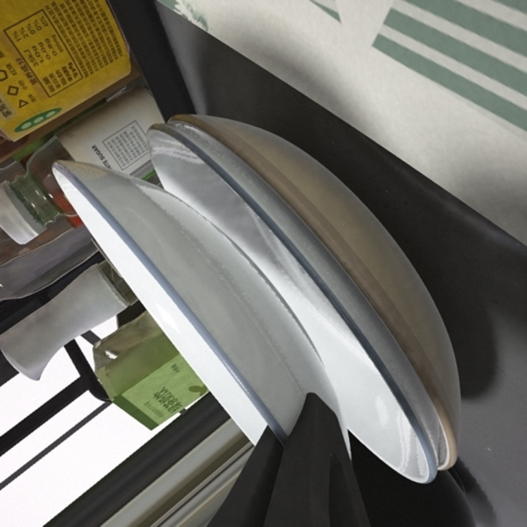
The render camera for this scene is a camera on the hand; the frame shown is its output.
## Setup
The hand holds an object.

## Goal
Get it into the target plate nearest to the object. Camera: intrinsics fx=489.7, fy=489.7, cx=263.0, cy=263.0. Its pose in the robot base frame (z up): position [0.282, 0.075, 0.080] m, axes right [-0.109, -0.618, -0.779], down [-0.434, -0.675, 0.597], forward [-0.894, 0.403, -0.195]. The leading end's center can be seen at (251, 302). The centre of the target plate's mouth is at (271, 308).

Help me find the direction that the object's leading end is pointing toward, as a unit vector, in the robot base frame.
[-0.07, 0.04, -1.00]
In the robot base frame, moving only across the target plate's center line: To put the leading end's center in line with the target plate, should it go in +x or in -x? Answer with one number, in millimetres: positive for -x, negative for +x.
34
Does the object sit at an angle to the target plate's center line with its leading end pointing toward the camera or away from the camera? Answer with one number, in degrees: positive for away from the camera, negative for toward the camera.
4.7
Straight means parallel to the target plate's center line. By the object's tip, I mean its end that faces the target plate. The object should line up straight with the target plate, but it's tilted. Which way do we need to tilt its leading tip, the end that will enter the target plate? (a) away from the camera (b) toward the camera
b
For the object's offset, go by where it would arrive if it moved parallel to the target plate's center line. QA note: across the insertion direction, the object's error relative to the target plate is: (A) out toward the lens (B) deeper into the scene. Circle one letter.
A
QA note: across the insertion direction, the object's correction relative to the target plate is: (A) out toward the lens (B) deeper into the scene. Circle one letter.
B
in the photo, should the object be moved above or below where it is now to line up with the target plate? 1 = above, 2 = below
2
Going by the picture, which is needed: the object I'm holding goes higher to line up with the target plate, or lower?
lower
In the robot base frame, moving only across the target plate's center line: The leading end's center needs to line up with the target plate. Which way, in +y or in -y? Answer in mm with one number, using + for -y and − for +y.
-5
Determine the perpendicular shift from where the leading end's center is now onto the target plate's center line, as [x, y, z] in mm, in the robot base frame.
[-33.9, 4.6, 0.0]
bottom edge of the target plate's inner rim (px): (397, 470)
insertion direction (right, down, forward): [0.78, -0.60, 0.19]
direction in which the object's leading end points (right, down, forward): [0.76, -0.59, 0.28]
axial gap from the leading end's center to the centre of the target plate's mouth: 10 mm
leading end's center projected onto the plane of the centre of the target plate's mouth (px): (270, 287)
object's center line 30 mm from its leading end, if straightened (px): (191, 349)
